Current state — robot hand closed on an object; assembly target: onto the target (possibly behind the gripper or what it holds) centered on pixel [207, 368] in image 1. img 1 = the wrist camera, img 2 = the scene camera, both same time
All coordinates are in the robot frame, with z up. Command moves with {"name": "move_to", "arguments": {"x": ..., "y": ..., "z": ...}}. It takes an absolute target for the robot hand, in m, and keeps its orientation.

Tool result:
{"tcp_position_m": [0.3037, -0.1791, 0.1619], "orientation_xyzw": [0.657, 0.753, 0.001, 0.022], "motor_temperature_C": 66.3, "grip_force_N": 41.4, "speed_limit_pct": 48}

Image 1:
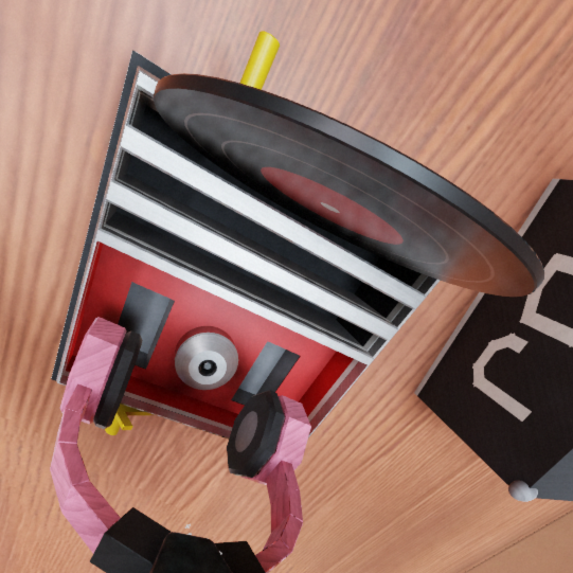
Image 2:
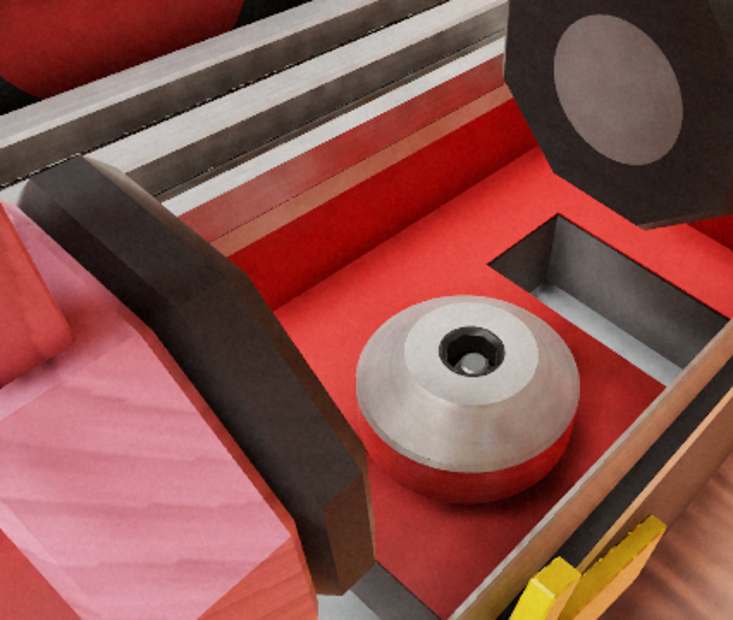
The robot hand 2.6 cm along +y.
{"name": "move_to", "arguments": {"x": 0.3037, "y": -0.1531, "z": 0.1619}}
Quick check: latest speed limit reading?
48%
